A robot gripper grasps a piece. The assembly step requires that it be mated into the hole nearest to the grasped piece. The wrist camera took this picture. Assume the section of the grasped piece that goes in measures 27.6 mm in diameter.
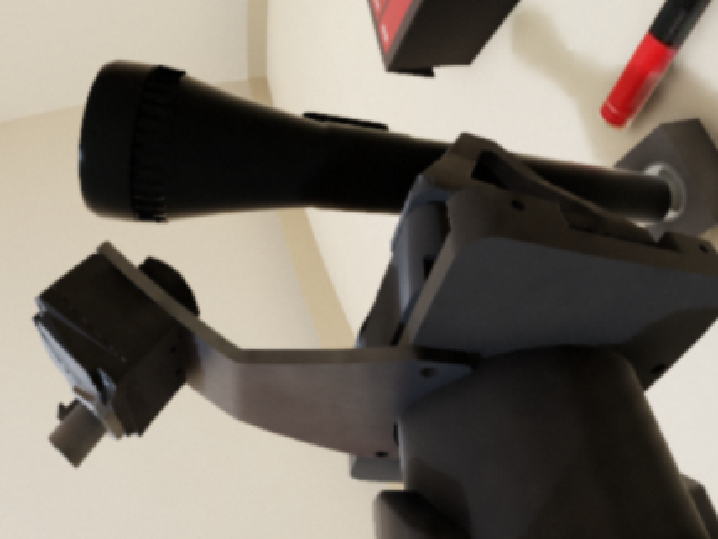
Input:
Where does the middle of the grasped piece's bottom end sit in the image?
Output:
(651, 199)

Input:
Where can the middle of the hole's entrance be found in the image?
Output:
(660, 192)

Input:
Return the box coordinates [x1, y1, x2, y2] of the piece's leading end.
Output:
[631, 174, 672, 225]

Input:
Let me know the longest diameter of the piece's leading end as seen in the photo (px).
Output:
50 px

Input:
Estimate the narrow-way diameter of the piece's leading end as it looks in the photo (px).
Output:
40 px

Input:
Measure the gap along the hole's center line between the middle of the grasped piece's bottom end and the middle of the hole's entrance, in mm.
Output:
3.9 mm

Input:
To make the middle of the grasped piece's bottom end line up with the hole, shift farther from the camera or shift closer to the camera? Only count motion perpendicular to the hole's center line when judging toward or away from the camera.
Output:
Closer

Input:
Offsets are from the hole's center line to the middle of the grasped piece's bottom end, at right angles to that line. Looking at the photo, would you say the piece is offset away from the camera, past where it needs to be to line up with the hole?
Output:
Yes

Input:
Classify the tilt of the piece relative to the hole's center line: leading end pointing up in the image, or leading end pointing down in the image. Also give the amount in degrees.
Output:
Down, 14°

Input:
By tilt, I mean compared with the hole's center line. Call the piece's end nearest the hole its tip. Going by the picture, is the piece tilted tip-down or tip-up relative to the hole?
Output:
tip-down

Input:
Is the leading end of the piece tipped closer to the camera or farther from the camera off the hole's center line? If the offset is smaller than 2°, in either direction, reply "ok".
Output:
Farther

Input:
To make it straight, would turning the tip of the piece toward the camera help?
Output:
Yes

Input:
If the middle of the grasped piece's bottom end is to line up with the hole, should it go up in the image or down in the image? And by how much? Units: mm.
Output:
Up, 2.2 mm

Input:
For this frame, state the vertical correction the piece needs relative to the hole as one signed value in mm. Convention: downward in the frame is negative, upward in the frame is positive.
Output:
+2.2 mm

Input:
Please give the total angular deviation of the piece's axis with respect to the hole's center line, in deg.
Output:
15°
